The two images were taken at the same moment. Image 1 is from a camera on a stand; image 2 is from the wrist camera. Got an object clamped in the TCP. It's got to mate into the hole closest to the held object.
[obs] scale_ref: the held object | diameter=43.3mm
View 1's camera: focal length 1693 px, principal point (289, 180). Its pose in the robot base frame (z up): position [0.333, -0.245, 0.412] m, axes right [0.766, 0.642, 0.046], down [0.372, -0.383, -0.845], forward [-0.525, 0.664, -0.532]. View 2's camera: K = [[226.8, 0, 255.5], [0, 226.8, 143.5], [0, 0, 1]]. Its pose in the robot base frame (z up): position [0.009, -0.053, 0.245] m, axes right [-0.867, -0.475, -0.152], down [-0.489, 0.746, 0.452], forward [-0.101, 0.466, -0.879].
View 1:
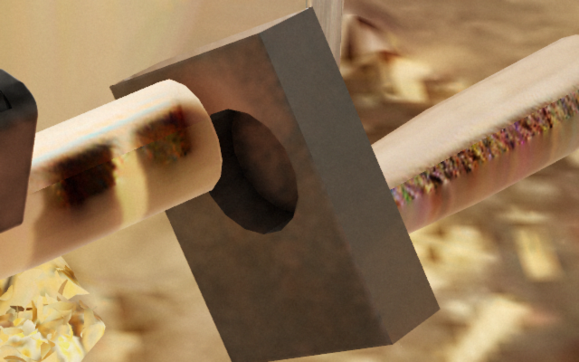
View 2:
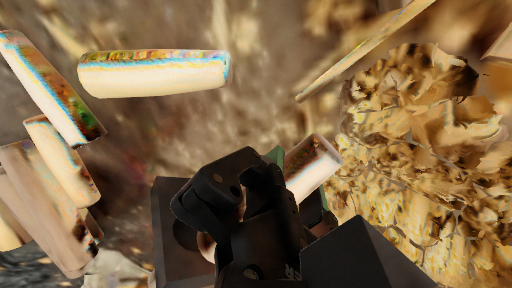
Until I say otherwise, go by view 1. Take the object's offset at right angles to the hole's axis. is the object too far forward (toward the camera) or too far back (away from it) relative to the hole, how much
too far back, 9.8 mm
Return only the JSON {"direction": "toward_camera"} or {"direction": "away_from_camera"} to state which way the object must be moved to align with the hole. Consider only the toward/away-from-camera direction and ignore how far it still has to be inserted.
{"direction": "toward_camera"}
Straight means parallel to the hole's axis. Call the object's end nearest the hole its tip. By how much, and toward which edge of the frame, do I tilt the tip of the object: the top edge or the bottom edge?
5° toward the top edge
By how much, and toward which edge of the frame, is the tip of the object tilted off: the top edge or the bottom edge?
5° toward the bottom edge
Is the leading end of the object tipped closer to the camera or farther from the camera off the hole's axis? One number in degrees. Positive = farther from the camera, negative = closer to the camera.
-12
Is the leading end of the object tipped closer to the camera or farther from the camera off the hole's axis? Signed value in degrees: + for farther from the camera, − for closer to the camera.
-12
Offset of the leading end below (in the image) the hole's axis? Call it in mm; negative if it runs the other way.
-22.3
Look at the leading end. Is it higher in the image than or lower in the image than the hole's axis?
Higher
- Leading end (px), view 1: (188, 134)
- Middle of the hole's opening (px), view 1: (246, 172)
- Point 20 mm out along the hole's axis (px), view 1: (209, 193)
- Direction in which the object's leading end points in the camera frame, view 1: [0.79, -0.37, 0.49]
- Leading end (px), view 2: (214, 243)
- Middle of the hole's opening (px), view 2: (196, 229)
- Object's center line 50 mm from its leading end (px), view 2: (245, 216)
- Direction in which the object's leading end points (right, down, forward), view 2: [-0.66, 0.66, 0.35]
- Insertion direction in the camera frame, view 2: [-0.48, 0.75, 0.47]
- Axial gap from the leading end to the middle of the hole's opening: 7.0 mm
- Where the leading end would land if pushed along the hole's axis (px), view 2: (211, 246)
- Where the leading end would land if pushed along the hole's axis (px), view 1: (201, 127)
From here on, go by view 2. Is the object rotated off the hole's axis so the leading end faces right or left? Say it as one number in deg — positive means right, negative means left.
-11
